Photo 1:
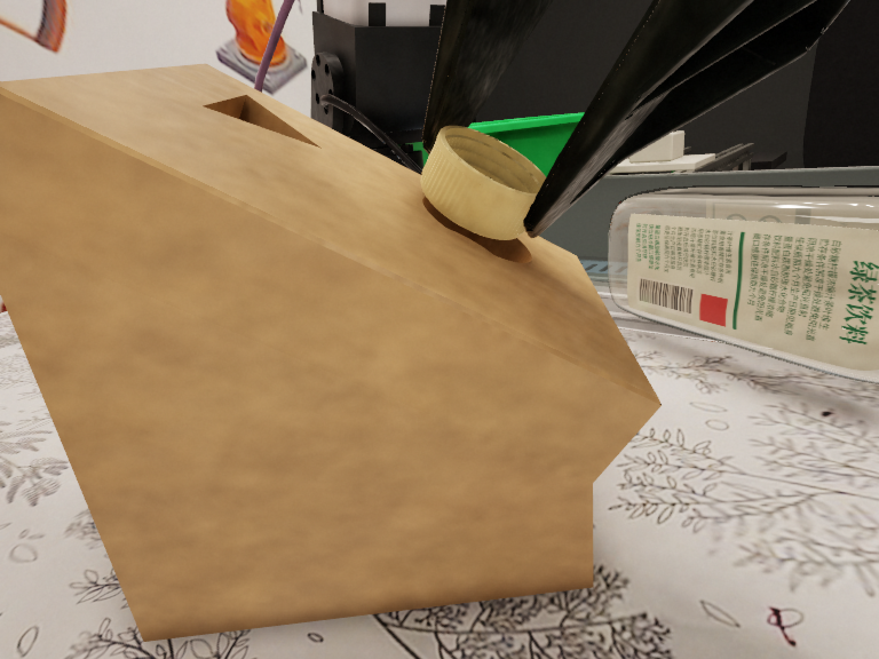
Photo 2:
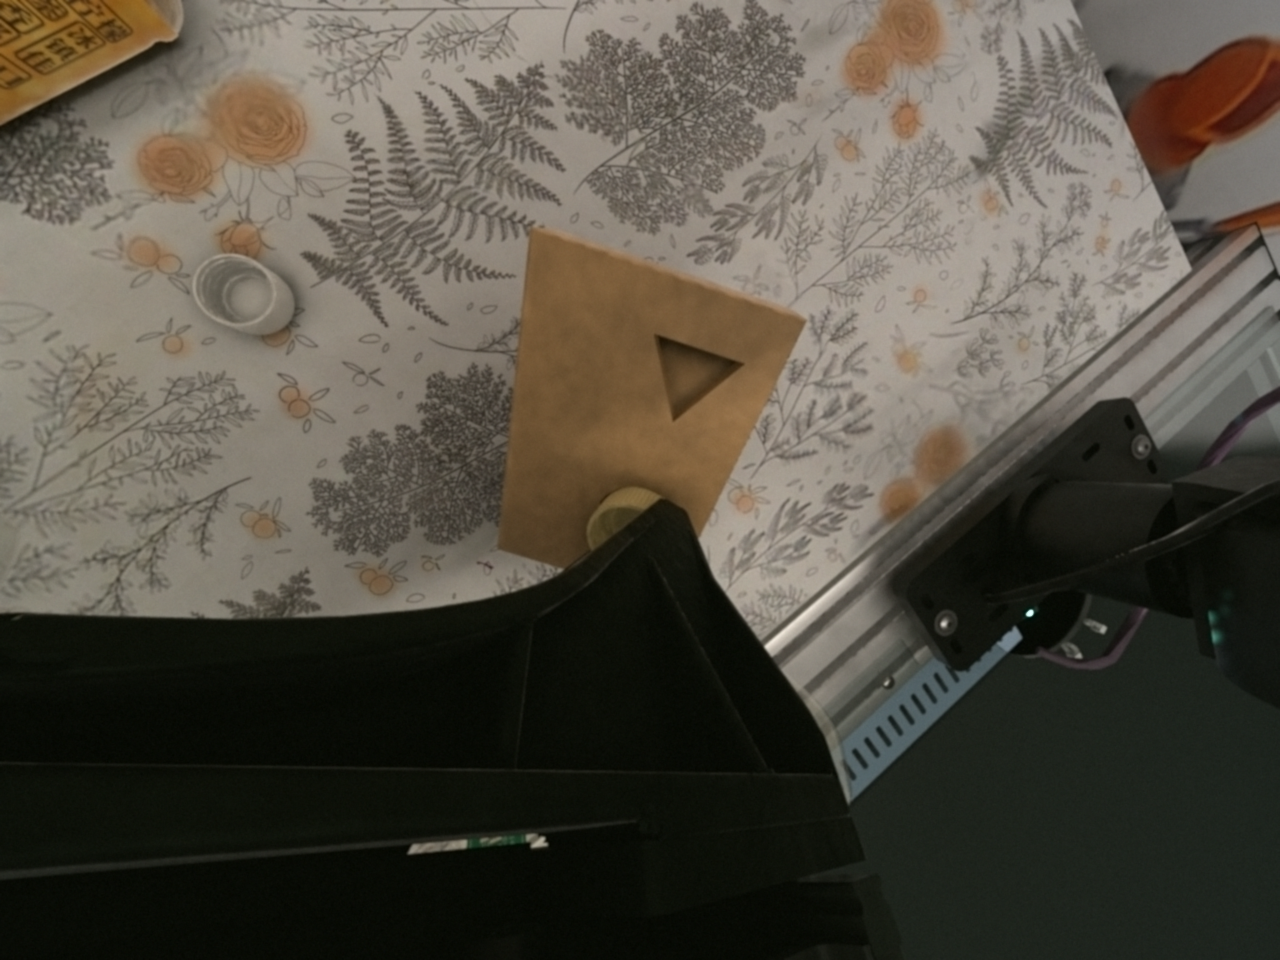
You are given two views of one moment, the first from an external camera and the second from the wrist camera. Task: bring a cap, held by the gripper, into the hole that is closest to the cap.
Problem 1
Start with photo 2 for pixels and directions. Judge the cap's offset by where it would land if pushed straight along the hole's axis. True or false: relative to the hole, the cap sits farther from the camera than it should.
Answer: False
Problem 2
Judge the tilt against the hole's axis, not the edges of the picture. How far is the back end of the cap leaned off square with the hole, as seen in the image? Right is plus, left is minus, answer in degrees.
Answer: -10°
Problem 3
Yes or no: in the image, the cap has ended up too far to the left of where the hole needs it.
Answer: No
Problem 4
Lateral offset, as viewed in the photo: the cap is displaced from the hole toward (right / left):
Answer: Right
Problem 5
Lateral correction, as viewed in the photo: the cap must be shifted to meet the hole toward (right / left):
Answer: Left
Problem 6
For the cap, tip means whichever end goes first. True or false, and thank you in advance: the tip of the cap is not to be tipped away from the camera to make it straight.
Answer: True
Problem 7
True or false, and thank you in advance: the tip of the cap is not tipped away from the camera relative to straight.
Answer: False
